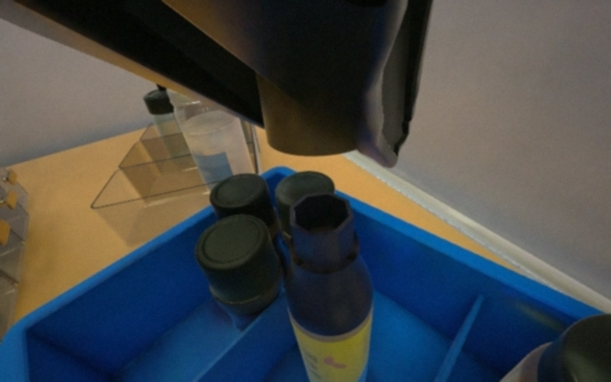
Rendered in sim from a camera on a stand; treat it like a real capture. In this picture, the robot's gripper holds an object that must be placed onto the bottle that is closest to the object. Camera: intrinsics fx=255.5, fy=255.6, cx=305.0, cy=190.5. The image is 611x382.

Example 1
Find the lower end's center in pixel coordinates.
(321, 135)

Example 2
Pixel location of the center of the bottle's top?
(320, 211)

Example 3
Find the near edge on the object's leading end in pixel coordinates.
(324, 156)

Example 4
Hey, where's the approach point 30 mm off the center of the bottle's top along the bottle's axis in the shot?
(311, 122)

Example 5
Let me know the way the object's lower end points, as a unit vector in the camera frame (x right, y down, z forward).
[0.09, 0.86, 0.51]

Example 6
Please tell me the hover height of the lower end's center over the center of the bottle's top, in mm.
27.0

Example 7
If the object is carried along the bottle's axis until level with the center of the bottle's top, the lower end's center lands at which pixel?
(327, 214)

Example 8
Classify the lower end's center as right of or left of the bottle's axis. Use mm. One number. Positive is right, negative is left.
2.3

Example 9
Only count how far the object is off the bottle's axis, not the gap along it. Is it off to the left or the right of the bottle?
right

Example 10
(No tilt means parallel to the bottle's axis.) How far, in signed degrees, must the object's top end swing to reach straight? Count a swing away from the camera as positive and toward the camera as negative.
-7°

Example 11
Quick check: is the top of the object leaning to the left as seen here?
No.

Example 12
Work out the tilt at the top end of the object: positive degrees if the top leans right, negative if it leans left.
+2°
